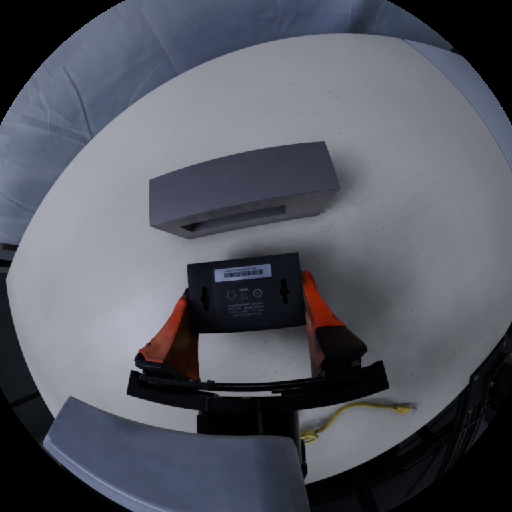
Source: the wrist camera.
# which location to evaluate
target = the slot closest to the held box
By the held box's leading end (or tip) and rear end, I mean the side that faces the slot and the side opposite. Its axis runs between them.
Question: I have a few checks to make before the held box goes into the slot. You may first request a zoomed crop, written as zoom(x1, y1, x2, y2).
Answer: zoom(170, 160, 340, 330)
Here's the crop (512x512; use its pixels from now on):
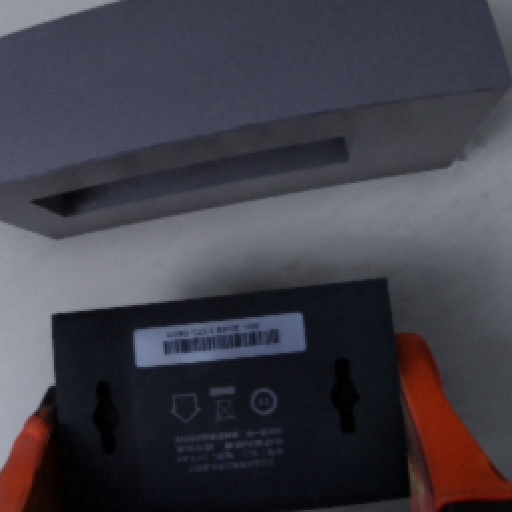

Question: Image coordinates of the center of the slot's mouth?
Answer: (193, 177)

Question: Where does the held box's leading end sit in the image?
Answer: (219, 303)

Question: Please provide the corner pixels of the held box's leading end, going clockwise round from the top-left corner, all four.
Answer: (51, 314), (386, 277), (373, 292), (82, 324)

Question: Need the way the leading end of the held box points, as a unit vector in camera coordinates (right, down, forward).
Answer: [-0.10, -0.98, 0.17]

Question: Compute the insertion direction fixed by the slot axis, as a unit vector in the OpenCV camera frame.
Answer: [-0.16, -0.98, 0.08]

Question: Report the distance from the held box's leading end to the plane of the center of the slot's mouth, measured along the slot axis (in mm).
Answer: 32.8 mm

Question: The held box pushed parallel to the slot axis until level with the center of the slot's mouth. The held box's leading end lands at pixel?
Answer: (199, 179)

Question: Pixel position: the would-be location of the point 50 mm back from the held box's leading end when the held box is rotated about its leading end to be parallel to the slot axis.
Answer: (251, 494)

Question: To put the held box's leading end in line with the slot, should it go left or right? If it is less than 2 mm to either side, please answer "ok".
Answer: ok

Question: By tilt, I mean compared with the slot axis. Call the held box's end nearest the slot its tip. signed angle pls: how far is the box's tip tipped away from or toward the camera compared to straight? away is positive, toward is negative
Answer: +5°

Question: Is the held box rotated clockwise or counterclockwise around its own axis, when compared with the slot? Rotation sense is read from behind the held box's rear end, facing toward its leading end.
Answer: Clockwise

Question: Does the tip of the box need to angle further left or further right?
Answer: Further left
